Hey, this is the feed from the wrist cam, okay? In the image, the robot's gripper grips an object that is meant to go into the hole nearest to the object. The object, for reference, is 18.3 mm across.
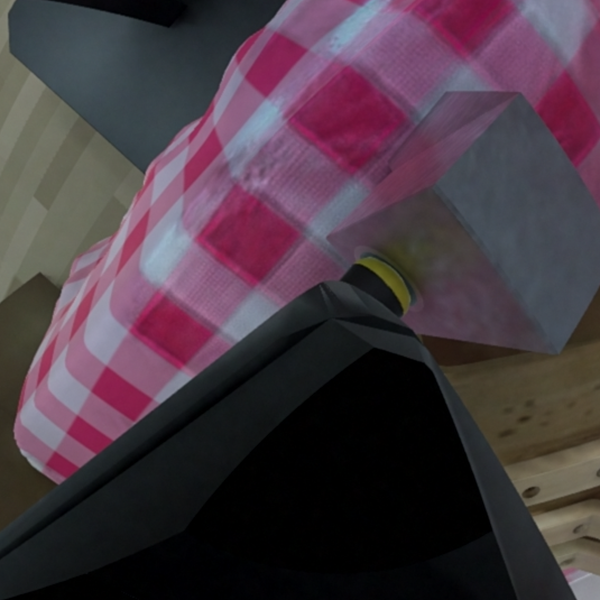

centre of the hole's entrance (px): (388, 279)
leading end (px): (391, 277)
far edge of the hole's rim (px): (380, 288)
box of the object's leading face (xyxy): [368, 253, 414, 300]
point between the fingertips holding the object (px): (256, 392)
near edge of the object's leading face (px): (399, 268)
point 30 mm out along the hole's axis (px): (310, 362)
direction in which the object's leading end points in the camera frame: [0.73, -0.67, 0.11]
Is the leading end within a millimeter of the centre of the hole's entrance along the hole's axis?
yes
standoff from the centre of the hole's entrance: 0 mm
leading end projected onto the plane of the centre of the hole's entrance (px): (392, 276)
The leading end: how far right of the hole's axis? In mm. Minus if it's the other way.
0
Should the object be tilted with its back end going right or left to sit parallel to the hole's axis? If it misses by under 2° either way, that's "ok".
right
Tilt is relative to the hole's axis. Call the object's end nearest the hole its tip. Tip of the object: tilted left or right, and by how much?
Right by 3°
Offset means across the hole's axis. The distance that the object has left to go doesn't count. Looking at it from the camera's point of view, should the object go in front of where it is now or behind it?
behind
